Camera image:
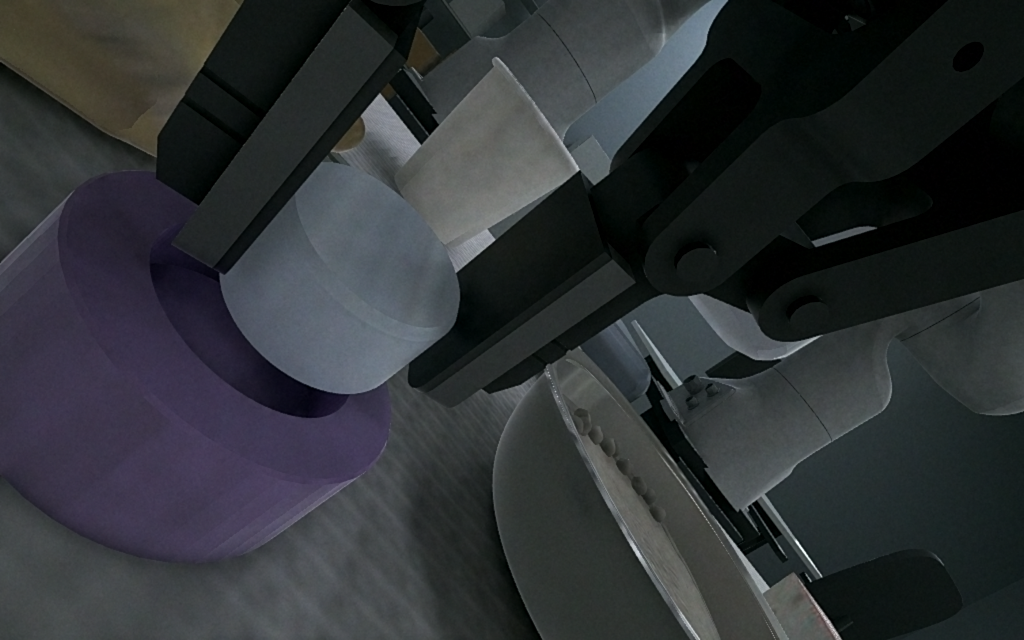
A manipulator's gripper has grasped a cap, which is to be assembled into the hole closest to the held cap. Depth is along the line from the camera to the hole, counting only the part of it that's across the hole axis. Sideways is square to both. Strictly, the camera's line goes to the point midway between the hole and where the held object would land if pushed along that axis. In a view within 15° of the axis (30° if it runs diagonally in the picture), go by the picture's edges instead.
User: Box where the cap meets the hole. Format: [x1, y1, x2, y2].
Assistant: [80, 100, 570, 590]
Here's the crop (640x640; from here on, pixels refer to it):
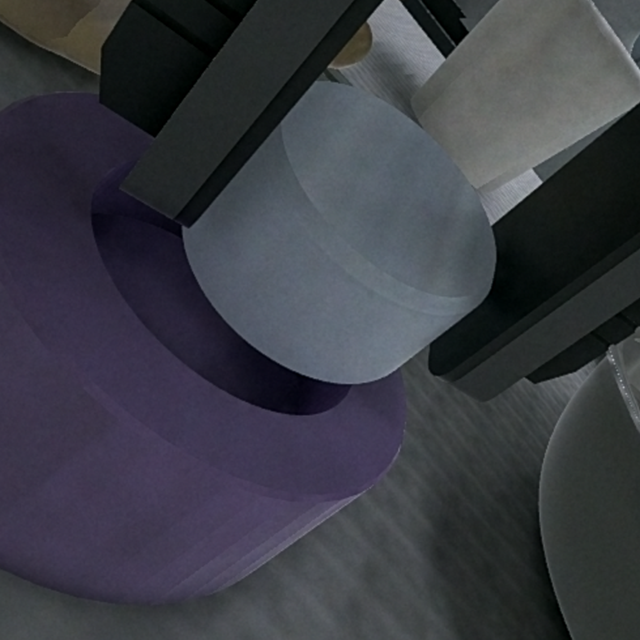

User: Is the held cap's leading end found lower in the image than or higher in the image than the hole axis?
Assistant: lower

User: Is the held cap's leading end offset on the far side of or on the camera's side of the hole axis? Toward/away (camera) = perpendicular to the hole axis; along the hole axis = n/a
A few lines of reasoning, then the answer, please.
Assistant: Leading end at x=313, y=268, hole at x=242, y=284
Gap along the axis ≈ 5.2 mm
Pushed straight in, it lands at x=282, y=293
Its miss has a component of 22.2 px away from the camera
Scale that way ≈ 4.29 px/mm
Offset = 22.2 / 4.29 = 5.2 mm
Final answer: far side

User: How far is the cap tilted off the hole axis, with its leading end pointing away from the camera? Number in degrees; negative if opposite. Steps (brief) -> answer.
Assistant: If it were straight, the cap would be seen about 65° from end-on
It's seen about 51° from end-on
Its rear end leans 65 - 51 = 14° towards the camera, so its leading end points away from the camera
Final answer: 14
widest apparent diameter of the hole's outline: 327 px
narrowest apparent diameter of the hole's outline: 165 px
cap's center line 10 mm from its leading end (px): x=363, y=221
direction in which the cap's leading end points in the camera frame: [-0.73, 0.53, 0.43]
